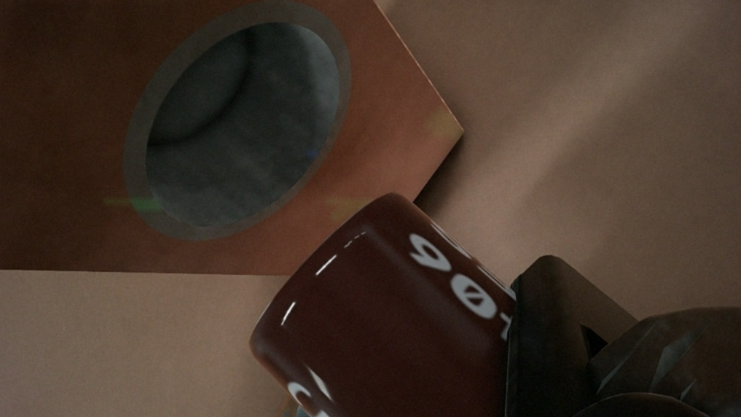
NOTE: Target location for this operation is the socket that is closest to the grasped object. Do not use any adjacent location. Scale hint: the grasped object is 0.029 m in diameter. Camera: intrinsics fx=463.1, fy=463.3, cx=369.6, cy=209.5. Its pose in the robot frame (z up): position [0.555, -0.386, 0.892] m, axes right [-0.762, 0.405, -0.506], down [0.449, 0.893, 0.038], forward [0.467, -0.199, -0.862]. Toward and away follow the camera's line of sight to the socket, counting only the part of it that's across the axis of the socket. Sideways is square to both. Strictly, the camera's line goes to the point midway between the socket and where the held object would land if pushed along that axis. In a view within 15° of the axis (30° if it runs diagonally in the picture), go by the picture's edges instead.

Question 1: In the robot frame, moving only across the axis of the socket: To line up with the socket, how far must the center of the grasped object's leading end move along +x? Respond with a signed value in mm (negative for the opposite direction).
-9.6
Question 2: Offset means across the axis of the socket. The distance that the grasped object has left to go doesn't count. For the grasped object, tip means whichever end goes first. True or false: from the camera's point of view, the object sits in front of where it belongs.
False
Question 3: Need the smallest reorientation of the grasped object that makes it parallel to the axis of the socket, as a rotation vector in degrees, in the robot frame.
[10, 5, 7]
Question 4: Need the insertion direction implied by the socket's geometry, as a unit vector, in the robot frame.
[0.47, -0.88, 0.00]
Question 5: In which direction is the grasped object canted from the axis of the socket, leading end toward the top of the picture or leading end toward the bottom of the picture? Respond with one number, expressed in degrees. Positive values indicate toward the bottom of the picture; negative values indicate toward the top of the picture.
-1.5
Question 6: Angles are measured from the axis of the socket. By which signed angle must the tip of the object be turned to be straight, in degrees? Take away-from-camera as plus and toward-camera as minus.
+12.8°
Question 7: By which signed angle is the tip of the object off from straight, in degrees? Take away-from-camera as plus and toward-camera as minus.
-12.8°
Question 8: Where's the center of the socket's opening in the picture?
(256, 135)
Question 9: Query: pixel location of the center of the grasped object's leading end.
(325, 268)
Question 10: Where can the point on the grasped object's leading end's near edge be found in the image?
(302, 258)
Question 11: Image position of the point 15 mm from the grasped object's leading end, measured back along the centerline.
(407, 345)
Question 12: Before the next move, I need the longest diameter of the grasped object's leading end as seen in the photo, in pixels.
219
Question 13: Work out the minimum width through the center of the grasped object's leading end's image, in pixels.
38
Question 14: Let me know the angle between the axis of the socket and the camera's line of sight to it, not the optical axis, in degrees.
50.5
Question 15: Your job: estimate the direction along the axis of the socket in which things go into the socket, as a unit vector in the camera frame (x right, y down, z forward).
[-0.71, -0.58, 0.39]
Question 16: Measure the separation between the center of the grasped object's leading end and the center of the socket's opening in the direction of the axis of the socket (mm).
16.0
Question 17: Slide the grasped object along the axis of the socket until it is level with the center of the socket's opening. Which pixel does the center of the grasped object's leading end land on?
(253, 201)
